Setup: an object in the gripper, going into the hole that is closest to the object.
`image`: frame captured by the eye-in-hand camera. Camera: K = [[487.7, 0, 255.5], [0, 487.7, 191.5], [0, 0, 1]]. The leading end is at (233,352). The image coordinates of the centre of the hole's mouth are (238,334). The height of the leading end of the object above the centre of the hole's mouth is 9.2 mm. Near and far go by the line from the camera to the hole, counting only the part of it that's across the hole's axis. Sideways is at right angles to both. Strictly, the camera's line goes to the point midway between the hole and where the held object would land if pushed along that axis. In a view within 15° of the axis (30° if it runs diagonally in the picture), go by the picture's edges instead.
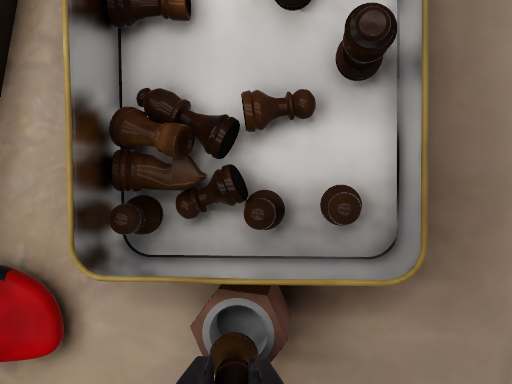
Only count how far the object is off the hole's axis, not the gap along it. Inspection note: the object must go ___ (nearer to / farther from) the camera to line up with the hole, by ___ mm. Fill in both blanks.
Nearer to, 3 mm

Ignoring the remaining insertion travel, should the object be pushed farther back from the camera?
No.

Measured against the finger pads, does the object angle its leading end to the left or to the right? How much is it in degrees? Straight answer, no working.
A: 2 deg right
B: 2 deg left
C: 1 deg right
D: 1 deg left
B

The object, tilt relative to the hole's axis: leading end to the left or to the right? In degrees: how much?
9 deg left

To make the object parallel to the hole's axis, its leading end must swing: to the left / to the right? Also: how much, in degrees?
9 deg right
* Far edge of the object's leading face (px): (224,374)
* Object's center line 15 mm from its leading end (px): (234,370)
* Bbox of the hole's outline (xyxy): [209, 305, 267, 362]
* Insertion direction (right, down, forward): [0.11, -0.04, 0.99]
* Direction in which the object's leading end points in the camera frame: [-0.05, -0.04, 1.00]
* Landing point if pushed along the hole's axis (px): (237,343)
